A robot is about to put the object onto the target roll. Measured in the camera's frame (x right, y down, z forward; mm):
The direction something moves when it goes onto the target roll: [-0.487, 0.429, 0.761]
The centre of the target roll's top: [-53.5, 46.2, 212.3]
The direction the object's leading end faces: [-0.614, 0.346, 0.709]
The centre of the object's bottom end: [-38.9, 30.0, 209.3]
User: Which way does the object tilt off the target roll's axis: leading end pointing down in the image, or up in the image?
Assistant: Up
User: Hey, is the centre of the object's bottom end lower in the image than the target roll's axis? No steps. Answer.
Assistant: No
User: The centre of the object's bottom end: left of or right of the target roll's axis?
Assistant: Right
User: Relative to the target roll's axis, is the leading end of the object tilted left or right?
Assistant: Left
